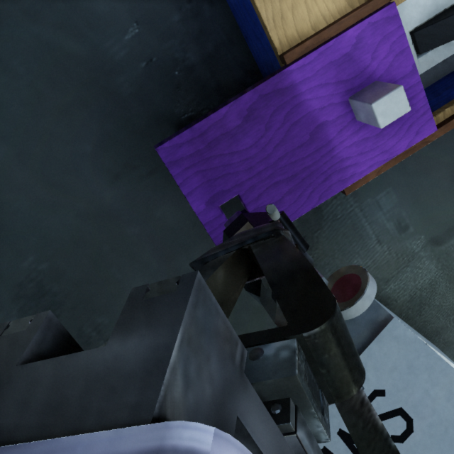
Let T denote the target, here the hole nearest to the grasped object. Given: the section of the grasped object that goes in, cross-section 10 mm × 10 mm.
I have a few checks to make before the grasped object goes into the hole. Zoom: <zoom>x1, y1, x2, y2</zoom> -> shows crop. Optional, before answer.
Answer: <zoom>180, 160, 280, 260</zoom>
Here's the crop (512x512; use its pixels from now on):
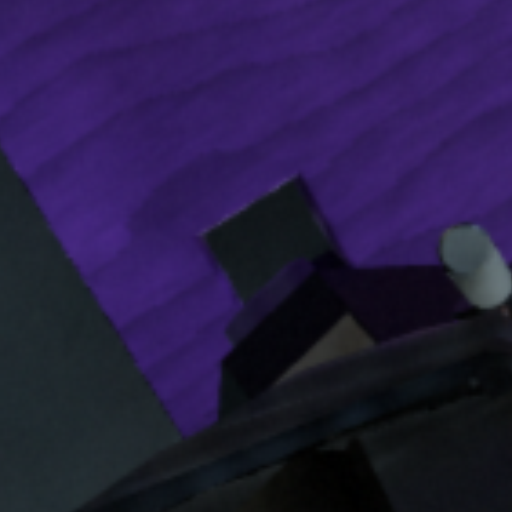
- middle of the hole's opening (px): [277, 251]
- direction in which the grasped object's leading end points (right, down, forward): [-0.27, -0.35, 0.90]

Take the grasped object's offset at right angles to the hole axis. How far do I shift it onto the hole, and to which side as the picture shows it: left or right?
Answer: 5.3 mm to the right

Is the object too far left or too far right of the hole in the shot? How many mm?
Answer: Left, 5.3 mm

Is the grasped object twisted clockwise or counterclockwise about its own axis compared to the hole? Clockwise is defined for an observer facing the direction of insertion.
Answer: counterclockwise
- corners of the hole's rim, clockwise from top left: [200, 236], [300, 174], [352, 266], [254, 327]
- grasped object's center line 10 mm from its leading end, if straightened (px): [315, 351]

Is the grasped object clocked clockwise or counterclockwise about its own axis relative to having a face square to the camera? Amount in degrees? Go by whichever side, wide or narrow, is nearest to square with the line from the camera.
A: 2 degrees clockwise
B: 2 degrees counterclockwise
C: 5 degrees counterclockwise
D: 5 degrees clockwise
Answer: C
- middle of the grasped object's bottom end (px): [284, 313]

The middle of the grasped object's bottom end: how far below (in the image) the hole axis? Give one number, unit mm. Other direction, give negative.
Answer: -1.7

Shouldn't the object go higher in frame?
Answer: No
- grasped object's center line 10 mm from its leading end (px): [316, 351]
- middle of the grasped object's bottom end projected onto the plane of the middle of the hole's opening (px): [226, 240]
